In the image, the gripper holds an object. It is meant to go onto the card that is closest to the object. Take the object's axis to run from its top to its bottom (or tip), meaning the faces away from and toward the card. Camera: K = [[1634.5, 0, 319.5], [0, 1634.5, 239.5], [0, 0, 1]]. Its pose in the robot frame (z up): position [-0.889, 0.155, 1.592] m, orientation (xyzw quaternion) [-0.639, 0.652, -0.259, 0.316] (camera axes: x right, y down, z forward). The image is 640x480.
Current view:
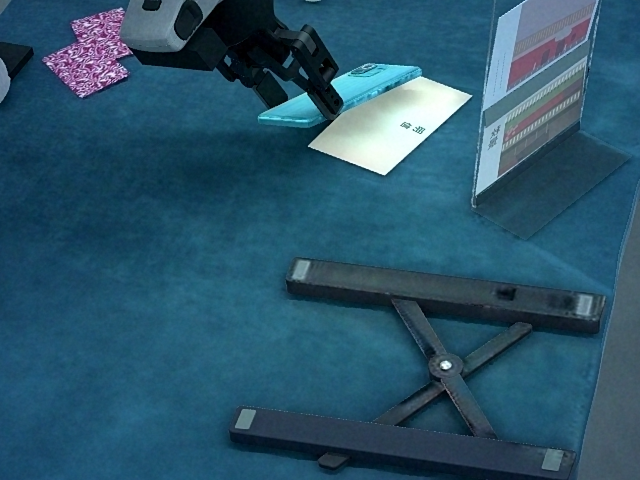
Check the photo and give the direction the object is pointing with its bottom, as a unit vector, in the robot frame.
[-0.35, -0.11, -0.93]
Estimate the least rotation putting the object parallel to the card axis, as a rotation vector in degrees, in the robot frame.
[6, -20, 0]
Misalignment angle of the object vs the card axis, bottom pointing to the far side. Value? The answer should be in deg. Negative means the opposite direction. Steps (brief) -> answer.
Bottom at (341, 98)
10 mm back along its center line: (339, 88)
If it were straight, that would be at (341, 90)
The difference has a component of 2.3 px to the far side
At about 0.65 px/mm, that's 2.3 / 0.65 = 3.5 mm
Its top leans asin(3.5 / 10) = 20° that way, so its bottom points to the near side
=> -20
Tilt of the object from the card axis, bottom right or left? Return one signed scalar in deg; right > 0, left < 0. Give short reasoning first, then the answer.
Bottom at (341, 98)
10 mm back along its center line: (339, 88)
If it were straight, that would be at (341, 90)
The difference has a component of 1.0 px left
At about 1.08 px/mm, that's 1.0 / 1.08 = 0.9 mm
Its top leans asin(0.9 / 10) = 5° that way, so its bottom points right
=> 5
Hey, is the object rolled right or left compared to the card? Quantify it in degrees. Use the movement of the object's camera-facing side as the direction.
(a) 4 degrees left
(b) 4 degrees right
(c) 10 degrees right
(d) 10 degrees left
a
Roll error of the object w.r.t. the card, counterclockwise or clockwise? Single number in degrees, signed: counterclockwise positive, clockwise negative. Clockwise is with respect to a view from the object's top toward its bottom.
-4
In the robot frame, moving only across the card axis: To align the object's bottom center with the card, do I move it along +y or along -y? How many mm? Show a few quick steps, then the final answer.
Move right ≈ 42.6 mm, along [0.04, -1.00, 0.00]
Move to the far side ≈ -1.9 mm, along [1.00, 0.04, 0.00]
y: 42.6 × -1.0 + -1.9 × 0.04 = -42.7 mm
=> -y, 42.7 mm
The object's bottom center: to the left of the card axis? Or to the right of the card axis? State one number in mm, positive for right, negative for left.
-42.6
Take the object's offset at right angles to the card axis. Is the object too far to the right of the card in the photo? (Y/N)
N
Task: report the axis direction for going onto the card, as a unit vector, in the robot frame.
[0.00, 0.00, -1.00]
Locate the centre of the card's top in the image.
(389, 119)
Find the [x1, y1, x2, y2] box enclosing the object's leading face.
[262, 71, 421, 127]
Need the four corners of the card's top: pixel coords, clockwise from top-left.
(303, 144), (391, 65), (473, 94), (387, 178)
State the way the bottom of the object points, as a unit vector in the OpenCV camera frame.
[0.18, 0.92, 0.35]
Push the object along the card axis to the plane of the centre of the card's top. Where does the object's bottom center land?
(343, 121)
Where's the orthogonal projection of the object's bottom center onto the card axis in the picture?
(387, 96)
